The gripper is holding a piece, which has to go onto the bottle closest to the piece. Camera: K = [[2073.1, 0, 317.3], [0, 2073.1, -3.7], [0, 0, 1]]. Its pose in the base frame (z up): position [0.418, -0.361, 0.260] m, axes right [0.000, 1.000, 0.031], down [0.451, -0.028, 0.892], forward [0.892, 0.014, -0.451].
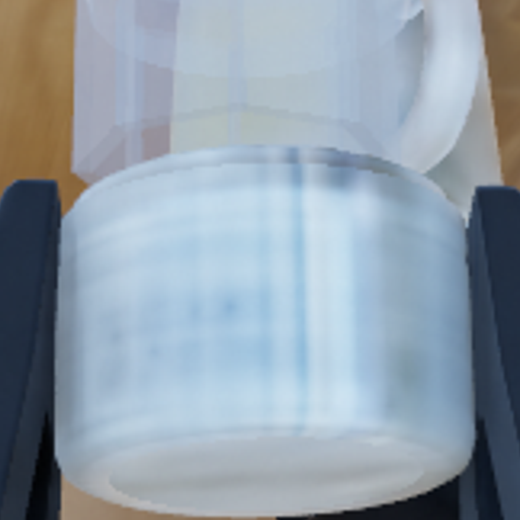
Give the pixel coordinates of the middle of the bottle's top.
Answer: (237, 169)
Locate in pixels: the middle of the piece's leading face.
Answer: (260, 209)
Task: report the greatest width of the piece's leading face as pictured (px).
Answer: 376 px
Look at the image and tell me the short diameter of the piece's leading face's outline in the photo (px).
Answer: 131 px
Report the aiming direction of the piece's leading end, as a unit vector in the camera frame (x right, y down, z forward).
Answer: [-0.03, -0.90, 0.44]
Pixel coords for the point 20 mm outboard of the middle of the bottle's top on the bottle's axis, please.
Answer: (241, 437)
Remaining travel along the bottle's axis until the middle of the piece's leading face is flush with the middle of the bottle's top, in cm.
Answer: 0.4 cm
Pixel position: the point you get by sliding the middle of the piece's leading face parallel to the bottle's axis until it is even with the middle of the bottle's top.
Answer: (259, 159)
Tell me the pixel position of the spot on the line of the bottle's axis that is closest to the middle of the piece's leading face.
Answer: (237, 218)
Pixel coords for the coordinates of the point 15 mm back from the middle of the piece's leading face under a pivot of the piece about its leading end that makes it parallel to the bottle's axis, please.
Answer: (264, 413)
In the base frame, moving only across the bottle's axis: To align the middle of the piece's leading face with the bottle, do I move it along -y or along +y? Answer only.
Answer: -y
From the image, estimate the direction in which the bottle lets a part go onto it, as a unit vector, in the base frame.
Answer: [0.00, 0.00, -1.00]
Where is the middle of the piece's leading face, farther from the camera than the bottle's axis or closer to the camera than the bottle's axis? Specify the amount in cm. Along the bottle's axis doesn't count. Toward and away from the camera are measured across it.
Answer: Closer, 0.2 cm
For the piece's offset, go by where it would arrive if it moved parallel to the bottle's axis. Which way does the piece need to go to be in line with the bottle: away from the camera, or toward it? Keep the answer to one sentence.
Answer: It needs to go away from the camera.
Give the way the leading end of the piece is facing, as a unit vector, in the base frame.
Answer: [-0.01, 0.00, -1.00]
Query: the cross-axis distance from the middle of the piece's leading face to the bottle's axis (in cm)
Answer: 0.2 cm
